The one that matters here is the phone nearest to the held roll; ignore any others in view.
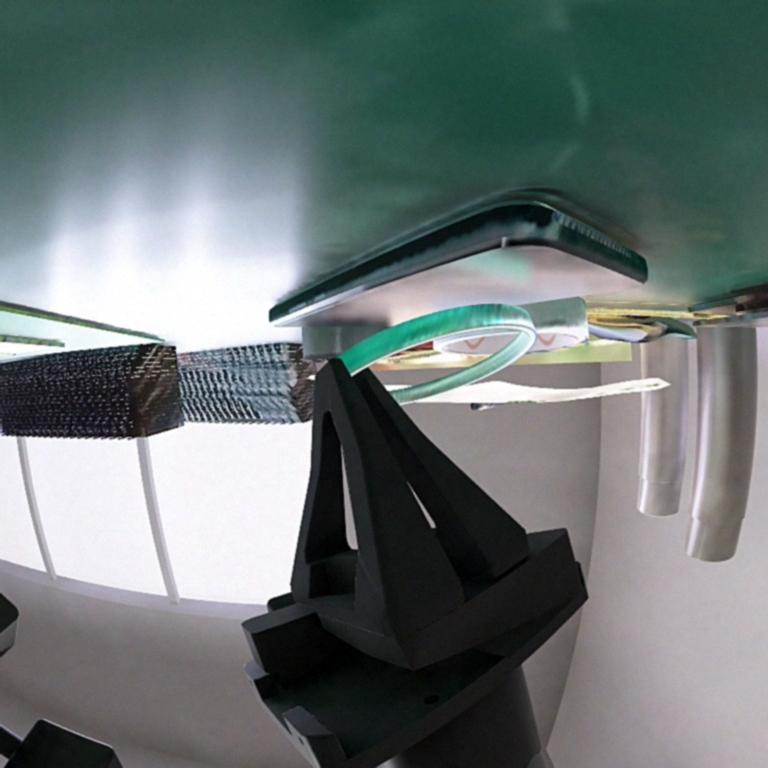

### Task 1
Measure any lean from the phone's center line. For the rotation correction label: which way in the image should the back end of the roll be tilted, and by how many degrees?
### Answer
Left, 14°
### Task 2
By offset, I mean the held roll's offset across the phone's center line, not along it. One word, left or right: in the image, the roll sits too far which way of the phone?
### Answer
right
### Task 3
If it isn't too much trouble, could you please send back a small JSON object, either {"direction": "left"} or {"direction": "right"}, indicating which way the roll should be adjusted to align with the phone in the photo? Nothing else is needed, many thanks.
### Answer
{"direction": "left"}
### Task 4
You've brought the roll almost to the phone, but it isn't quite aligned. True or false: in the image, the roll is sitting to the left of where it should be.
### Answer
False
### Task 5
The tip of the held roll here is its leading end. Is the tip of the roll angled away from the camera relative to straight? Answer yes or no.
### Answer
yes
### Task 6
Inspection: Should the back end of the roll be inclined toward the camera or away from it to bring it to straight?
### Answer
The back end should be inclined 17° away from the camera.
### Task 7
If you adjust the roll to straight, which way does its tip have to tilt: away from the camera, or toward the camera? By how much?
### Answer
Toward the camera, 17 degrees
